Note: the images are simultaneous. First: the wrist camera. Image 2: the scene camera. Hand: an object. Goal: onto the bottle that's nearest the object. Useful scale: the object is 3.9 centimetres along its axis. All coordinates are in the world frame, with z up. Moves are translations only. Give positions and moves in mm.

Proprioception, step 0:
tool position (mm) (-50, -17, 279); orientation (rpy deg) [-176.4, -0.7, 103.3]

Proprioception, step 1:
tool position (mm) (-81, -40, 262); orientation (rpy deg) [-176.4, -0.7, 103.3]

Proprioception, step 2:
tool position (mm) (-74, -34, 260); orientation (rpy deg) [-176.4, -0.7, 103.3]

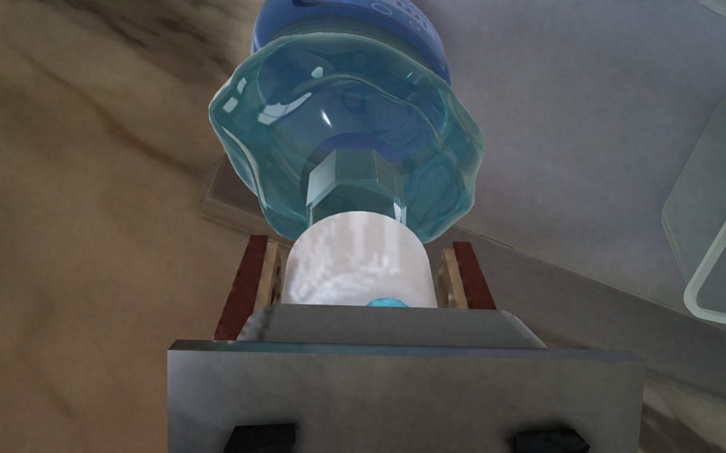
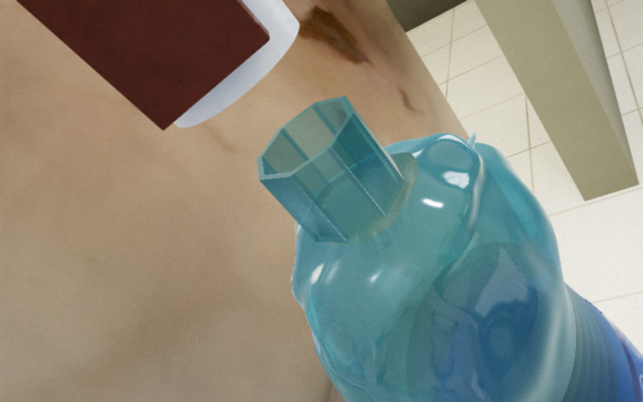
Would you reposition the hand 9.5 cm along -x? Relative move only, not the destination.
(-95, 0, 0)

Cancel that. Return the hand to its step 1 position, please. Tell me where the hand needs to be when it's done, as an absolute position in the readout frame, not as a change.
(-81, -40, 262)

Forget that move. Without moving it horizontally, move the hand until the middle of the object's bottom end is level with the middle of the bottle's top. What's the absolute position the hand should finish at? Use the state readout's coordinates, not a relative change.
(-74, -34, 241)
